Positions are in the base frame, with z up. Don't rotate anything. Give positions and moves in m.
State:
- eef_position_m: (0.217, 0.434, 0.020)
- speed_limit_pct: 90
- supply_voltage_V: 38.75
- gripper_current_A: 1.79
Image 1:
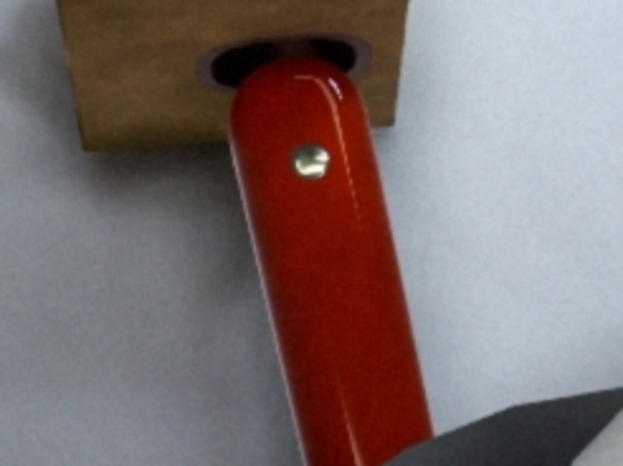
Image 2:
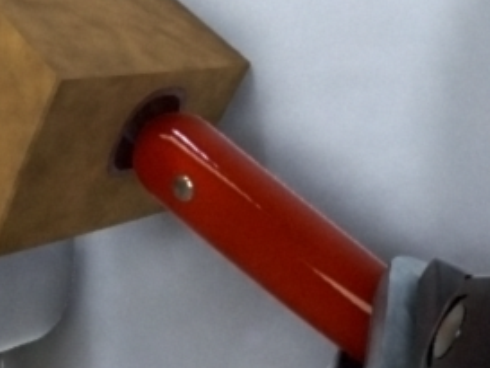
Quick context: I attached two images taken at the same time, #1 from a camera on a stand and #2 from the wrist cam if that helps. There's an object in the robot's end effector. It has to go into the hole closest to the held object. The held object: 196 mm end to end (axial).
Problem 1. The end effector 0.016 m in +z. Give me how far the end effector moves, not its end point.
(0.000, 0.000, 0.016)

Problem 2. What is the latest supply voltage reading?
38.75 V
